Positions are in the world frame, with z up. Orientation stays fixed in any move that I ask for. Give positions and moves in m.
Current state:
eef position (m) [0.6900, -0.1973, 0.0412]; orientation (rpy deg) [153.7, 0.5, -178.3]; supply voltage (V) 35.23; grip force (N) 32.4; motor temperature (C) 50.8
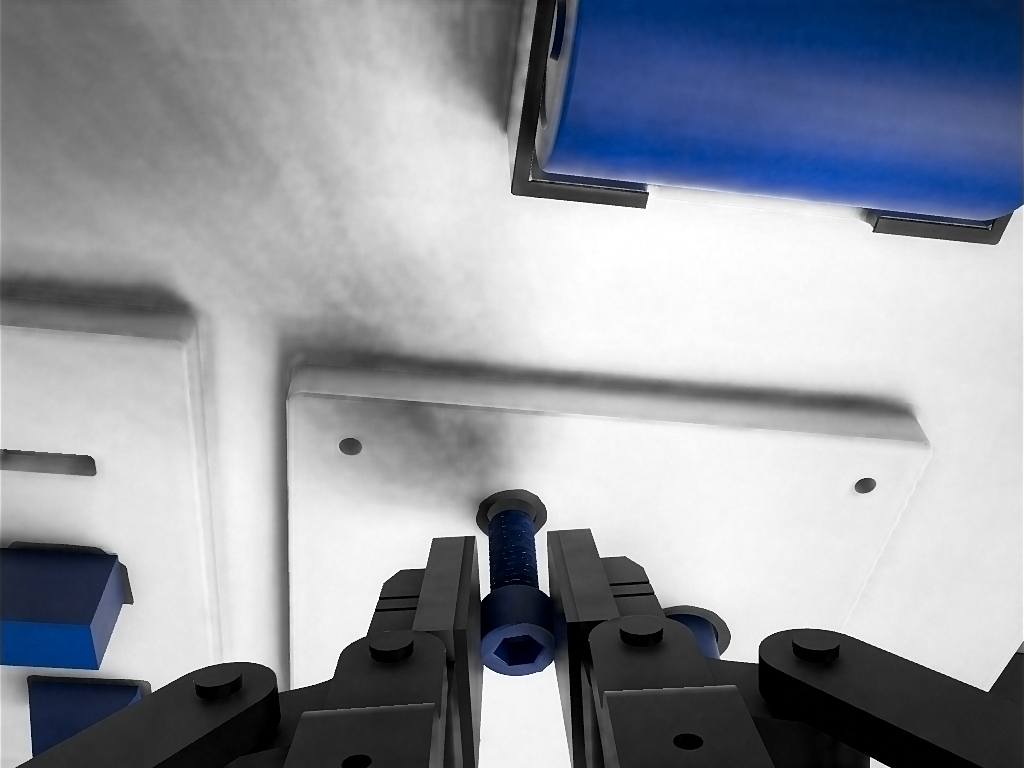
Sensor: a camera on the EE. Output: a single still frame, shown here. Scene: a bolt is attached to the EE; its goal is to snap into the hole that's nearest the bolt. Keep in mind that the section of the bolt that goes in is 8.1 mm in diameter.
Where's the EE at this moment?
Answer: [0.6900, -0.1973, 0.0412]

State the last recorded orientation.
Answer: [153.7, 0.5, -178.3]
